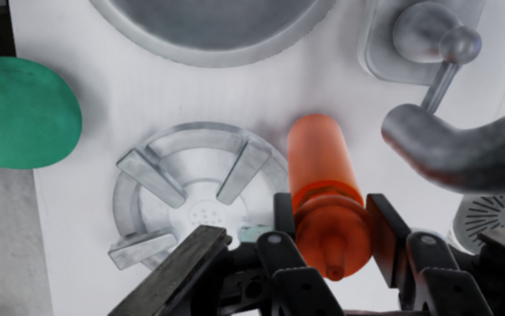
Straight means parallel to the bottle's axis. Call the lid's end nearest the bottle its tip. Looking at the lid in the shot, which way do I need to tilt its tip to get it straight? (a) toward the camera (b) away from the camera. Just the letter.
a
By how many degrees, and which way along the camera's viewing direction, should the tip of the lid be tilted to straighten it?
12.8° toward the camera
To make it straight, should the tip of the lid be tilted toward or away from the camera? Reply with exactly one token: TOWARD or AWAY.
TOWARD
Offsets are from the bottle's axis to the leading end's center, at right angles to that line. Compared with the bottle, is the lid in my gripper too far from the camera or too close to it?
It's too close to the camera.
